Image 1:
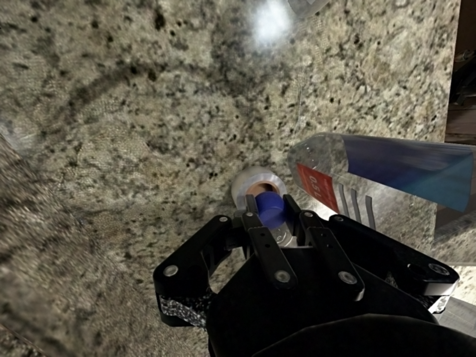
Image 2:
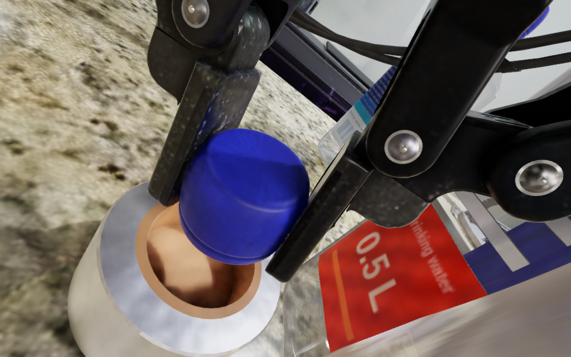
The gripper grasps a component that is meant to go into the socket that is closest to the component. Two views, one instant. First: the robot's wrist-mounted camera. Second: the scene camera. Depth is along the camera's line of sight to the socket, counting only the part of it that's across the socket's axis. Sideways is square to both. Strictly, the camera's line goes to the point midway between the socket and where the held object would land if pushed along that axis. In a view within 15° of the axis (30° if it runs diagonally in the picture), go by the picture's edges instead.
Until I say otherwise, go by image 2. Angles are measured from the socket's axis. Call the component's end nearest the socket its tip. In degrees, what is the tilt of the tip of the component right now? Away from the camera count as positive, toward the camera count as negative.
+11°

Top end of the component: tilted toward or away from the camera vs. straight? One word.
toward

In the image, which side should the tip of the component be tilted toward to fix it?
Left

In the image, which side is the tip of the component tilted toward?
Right

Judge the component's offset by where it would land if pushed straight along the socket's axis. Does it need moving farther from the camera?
No.

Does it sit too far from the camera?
Yes.
